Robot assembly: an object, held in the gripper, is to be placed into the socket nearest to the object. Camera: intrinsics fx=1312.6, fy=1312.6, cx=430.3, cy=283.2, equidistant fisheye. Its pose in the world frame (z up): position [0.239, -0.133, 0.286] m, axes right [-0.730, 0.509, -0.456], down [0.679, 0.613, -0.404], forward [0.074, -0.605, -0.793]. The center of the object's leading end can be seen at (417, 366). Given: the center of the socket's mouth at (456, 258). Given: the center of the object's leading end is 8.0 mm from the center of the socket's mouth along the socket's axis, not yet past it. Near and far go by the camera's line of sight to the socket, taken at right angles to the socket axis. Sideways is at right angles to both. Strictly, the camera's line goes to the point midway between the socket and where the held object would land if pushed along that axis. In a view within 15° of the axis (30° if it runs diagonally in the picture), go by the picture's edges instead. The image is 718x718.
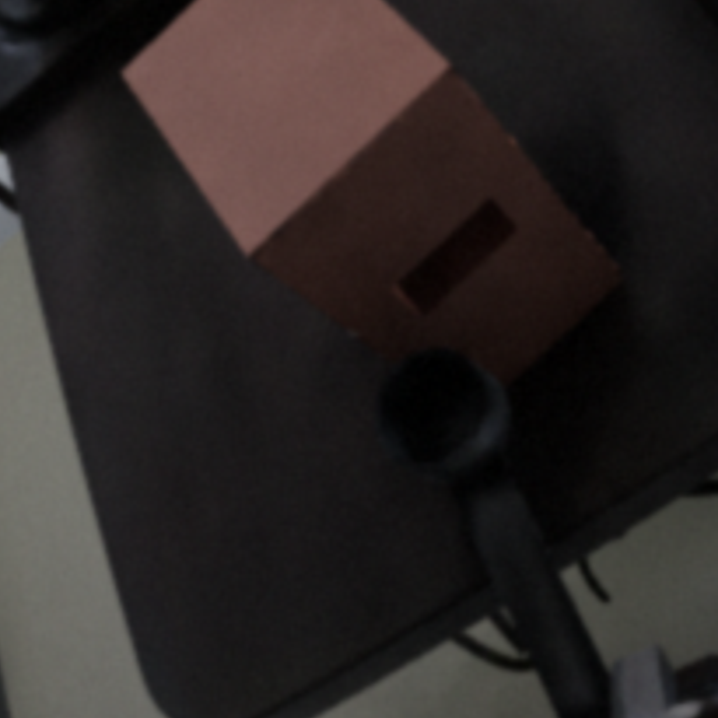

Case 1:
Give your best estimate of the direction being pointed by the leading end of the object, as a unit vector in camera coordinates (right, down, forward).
[-0.38, -0.75, 0.54]

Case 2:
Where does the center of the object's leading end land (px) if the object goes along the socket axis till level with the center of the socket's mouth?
(391, 332)

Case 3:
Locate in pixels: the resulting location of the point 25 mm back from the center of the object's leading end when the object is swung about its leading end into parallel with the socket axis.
(507, 481)

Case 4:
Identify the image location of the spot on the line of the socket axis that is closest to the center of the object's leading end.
(484, 291)

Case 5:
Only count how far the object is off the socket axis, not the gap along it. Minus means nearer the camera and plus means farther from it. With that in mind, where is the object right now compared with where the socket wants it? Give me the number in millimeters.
+4.1 mm

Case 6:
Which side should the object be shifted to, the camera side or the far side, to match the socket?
The camera side, 4.1 mm.

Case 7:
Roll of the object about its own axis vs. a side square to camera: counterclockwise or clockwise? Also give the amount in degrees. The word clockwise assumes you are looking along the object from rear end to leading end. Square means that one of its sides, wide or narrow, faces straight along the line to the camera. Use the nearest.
17° counterclockwise

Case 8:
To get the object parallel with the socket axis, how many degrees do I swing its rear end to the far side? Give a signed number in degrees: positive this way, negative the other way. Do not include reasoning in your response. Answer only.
-4

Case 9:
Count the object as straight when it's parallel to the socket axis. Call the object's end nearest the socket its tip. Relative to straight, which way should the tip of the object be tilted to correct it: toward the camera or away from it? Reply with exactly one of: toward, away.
away

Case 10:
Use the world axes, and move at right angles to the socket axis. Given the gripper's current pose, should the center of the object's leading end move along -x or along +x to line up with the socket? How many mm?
15.1 mm -x

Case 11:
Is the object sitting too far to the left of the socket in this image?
Yes

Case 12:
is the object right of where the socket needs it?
no

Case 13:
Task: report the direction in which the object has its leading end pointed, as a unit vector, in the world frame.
[-0.19, -0.98, 0.05]

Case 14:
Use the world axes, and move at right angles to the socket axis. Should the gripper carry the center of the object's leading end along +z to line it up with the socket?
Yes

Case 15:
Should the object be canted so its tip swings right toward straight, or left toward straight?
Left

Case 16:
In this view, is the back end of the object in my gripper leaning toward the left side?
Yes

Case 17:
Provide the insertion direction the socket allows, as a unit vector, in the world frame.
[0.00, -1.00, 0.00]
